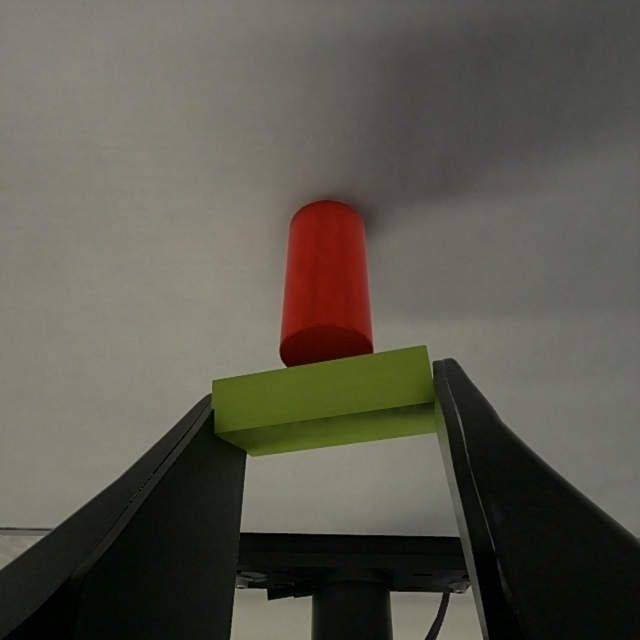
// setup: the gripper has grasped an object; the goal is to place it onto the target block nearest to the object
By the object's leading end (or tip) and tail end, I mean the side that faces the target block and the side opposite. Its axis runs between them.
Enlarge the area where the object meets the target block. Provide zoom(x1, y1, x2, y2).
zoom(140, 230, 440, 530)
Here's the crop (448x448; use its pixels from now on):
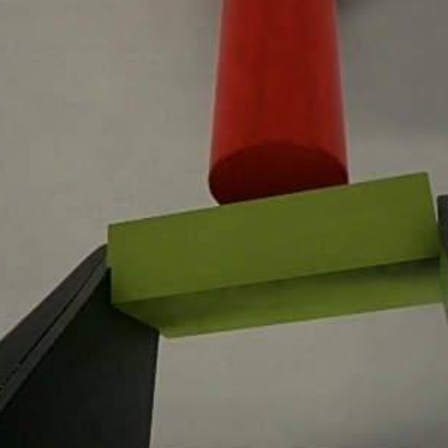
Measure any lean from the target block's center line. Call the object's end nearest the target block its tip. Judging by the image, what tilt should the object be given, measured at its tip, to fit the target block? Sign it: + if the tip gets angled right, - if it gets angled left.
4.5°
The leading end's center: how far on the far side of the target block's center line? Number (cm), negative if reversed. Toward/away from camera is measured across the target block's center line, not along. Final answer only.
-0.02
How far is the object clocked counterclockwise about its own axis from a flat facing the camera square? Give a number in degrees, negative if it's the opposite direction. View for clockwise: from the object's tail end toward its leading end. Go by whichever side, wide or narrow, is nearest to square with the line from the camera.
12.2
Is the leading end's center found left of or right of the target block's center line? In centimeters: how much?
0.04 cm right
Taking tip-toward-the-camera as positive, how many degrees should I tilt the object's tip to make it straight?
-13.3 degrees
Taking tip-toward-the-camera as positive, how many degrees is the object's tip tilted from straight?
13.3 degrees
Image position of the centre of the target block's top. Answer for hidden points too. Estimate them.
(278, 186)
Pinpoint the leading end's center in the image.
(280, 225)
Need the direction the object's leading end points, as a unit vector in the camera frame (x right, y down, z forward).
[-0.07, -0.88, 0.47]
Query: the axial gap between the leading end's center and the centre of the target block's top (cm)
0.83
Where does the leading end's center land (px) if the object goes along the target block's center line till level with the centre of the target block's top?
(280, 185)
